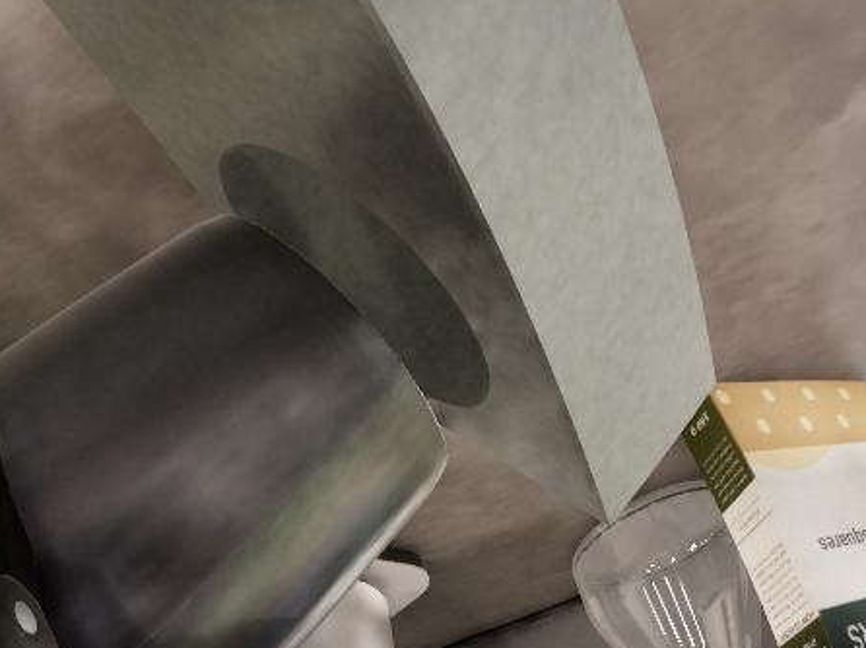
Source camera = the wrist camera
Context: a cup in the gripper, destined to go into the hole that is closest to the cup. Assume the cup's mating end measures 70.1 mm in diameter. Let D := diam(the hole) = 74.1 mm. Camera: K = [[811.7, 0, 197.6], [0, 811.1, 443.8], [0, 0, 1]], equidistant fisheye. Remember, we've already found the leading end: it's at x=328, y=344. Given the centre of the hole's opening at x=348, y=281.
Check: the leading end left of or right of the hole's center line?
right
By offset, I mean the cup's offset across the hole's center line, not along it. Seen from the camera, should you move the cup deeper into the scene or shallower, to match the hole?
Deeper
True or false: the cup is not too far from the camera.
True
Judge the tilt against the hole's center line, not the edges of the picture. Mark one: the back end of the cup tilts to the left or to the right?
left
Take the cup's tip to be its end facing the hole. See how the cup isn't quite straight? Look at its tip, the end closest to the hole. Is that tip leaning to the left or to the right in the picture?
Right
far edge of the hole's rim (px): x=319, y=315
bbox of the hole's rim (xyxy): [219, 144, 489, 407]
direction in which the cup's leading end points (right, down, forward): [0.74, -0.67, 0.02]
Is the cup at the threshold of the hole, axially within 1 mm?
no
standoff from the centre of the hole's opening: 18.0 mm
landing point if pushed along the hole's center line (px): x=394, y=274
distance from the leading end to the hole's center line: 22.9 mm
